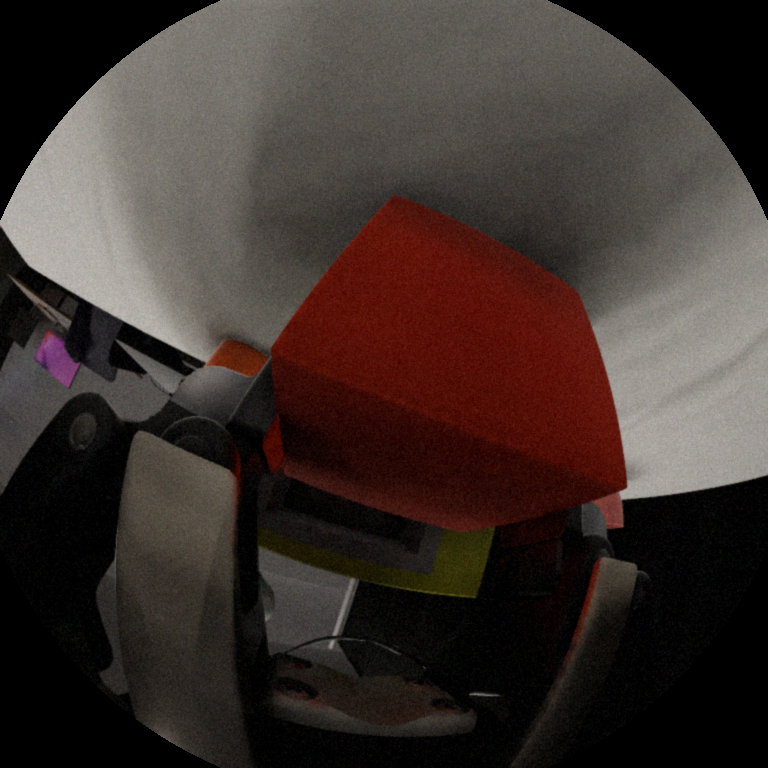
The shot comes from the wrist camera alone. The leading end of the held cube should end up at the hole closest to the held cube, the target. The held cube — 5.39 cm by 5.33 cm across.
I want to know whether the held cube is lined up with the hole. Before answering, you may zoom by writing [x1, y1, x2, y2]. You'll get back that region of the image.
[220, 200, 670, 650]
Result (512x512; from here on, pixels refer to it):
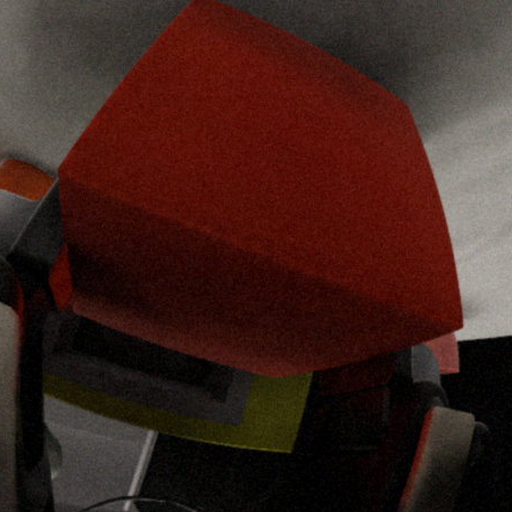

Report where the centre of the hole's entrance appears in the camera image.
[164, 298]

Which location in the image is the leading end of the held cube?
[205, 258]

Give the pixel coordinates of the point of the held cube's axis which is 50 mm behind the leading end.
[309, 131]

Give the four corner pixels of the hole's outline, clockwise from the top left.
[110, 195], [263, 245], [225, 403], [52, 351]

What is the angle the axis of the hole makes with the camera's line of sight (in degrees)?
8°

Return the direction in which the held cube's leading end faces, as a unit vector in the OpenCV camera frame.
[-0.28, 0.51, 0.81]

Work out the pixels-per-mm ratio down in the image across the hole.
3.2

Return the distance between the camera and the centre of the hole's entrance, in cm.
10.2 cm

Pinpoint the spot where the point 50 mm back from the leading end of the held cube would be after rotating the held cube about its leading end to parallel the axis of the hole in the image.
[284, 171]

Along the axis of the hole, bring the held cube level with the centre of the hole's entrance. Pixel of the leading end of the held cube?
[195, 269]

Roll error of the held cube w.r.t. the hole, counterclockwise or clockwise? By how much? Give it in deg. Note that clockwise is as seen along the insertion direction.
clockwise, 2°

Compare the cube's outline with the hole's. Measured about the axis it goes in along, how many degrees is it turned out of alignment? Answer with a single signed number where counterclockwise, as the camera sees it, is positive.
-2 degrees

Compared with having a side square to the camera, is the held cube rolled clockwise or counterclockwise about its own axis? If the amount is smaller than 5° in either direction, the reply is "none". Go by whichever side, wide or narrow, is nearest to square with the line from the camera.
counterclockwise

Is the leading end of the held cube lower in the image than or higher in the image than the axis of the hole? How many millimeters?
higher, 9.5 mm

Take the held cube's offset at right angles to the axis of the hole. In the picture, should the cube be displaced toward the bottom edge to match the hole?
Yes

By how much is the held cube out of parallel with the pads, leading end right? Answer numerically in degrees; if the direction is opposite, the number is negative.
-1

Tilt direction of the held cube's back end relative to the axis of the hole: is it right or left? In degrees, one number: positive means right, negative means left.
7

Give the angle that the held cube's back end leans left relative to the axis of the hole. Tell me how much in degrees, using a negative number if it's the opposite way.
-7

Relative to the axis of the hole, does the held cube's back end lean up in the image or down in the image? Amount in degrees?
up, 10°

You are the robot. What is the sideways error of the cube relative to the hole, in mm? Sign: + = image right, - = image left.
+9.6 mm

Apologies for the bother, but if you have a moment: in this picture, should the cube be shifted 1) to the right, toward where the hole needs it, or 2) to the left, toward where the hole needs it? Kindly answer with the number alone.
2

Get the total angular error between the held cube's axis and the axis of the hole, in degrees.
12°
